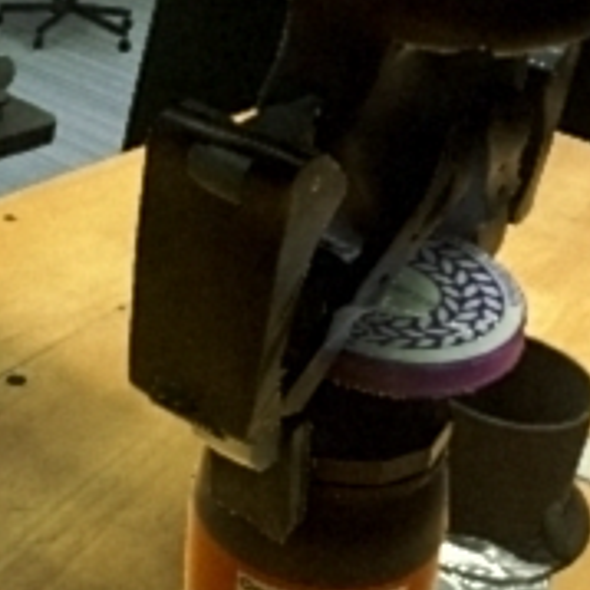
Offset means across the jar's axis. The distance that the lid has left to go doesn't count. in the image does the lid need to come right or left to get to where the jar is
left
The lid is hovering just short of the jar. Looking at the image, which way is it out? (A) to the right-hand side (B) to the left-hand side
A
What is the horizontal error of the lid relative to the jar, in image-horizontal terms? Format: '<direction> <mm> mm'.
right 8.3 mm
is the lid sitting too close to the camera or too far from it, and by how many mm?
too close to the camera, 5.4 mm
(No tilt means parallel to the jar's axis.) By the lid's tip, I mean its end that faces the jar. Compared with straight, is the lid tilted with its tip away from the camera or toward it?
It's tilted with its tip away from the camera.
